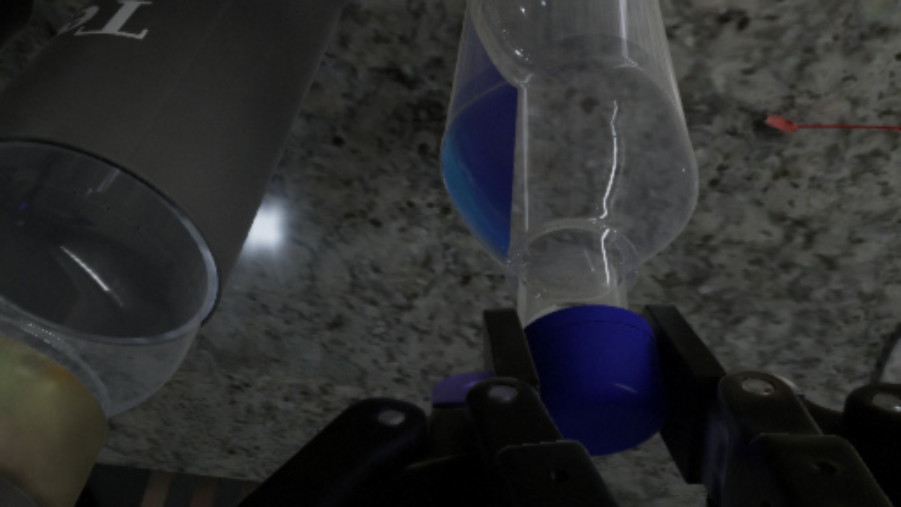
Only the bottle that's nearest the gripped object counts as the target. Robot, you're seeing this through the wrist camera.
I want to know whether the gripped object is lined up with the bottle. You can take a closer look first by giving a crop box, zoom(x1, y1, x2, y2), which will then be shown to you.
zoom(430, 180, 680, 430)
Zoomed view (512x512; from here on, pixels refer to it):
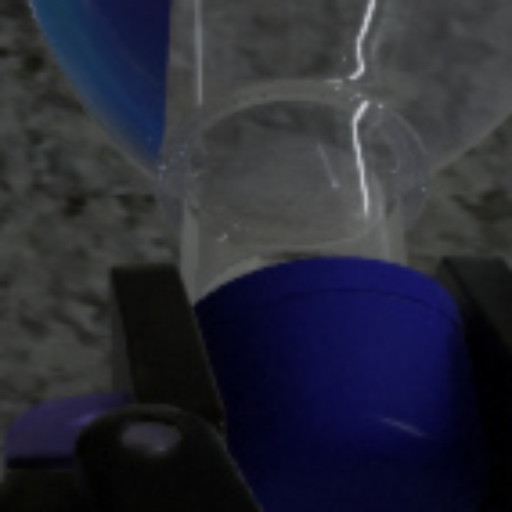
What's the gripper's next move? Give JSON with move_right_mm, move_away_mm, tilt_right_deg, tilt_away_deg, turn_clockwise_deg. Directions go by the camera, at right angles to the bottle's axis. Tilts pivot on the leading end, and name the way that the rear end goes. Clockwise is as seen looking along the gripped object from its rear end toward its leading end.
{"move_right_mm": -2.0, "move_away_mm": 5.3, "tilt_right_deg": -6, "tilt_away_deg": -7, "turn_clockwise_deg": 0}
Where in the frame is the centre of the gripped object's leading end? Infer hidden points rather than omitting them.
x=313, y=339
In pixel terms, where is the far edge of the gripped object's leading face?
x=314, y=411
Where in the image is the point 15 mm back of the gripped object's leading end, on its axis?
x=335, y=469
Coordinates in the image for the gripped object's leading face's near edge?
x=313, y=255
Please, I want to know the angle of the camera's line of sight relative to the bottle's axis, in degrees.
50 degrees
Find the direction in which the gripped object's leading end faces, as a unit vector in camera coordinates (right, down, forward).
[-0.03, -0.77, 0.64]
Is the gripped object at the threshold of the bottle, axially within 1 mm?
No
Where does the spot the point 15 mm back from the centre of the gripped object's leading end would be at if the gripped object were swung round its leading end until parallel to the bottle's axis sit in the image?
x=318, y=459
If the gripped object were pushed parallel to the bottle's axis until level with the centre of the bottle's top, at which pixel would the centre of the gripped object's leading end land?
x=311, y=286
